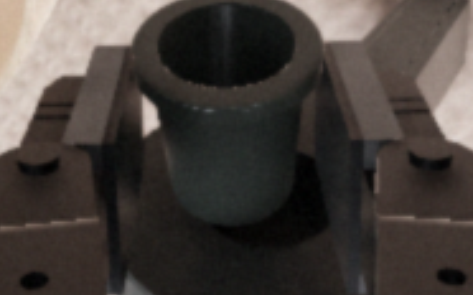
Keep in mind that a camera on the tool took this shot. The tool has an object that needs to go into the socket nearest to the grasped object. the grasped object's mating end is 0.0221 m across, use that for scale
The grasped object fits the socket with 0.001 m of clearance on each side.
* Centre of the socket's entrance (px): (270,194)
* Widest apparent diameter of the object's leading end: 120 px
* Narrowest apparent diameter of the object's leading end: 87 px
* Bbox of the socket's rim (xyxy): [201, 147, 341, 247]
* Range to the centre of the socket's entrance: 17.1 cm
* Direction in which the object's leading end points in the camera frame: [0.06, 0.82, 0.56]
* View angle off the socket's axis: 46°
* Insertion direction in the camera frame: [0.09, 0.85, 0.53]
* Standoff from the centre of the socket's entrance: 3.0 mm
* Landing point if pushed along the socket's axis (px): (233,197)
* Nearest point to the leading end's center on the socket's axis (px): (269,181)
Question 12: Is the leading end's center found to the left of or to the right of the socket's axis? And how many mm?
Left, 6.4 mm
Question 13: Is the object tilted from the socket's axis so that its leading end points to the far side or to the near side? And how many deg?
Far side, 2°
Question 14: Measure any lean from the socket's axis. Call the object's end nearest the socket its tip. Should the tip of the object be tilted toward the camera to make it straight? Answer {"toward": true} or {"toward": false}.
{"toward": true}
